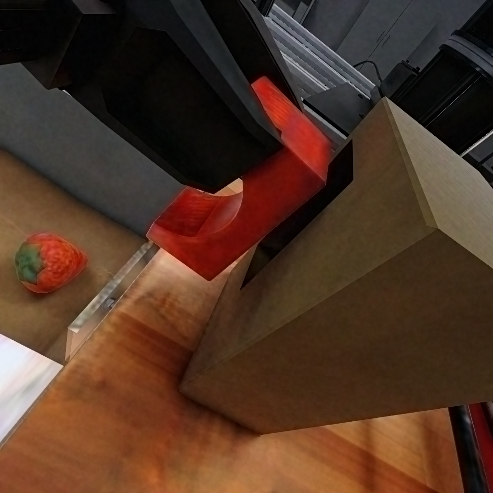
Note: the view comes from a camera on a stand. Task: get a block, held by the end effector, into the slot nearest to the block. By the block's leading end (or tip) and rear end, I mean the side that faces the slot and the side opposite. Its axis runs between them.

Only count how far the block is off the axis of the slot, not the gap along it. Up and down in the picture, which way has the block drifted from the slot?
Down

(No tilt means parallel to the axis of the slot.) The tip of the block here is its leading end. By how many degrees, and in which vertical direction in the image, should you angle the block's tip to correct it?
6° up

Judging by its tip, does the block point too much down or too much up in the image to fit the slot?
down

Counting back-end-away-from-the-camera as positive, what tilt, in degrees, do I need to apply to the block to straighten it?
4 degrees

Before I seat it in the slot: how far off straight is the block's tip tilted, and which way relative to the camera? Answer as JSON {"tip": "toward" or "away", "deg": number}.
{"tip": "away", "deg": 4}
